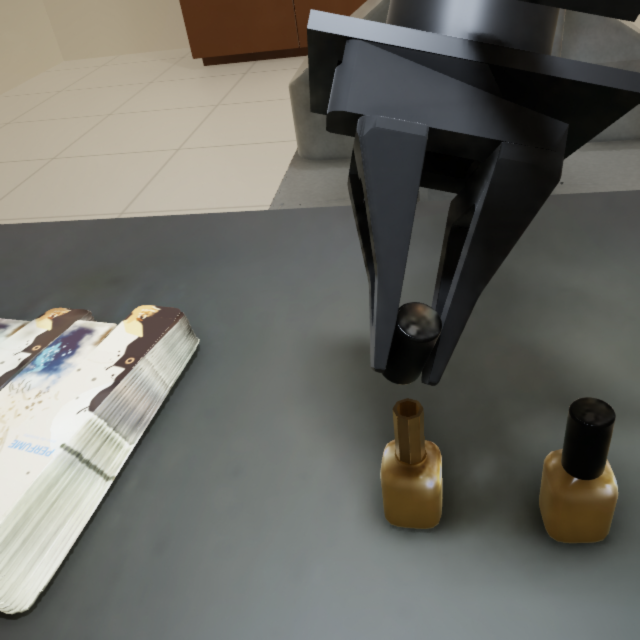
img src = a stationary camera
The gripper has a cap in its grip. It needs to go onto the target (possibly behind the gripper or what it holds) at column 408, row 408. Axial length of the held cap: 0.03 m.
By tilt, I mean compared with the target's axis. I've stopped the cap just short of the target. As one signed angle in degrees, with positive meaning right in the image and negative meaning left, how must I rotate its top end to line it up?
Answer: -14°
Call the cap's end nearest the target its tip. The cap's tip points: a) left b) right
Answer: a
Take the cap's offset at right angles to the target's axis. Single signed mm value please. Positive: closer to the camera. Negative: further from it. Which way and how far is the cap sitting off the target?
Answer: 3.9
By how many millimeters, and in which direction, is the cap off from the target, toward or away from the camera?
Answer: 3.9 mm toward the camera
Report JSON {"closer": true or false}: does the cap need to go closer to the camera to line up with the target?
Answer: {"closer": false}
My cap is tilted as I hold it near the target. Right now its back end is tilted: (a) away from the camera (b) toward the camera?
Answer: b
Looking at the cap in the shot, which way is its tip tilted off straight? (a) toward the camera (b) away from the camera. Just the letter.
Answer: b
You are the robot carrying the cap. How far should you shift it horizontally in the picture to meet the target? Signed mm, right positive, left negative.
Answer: +2.2 mm
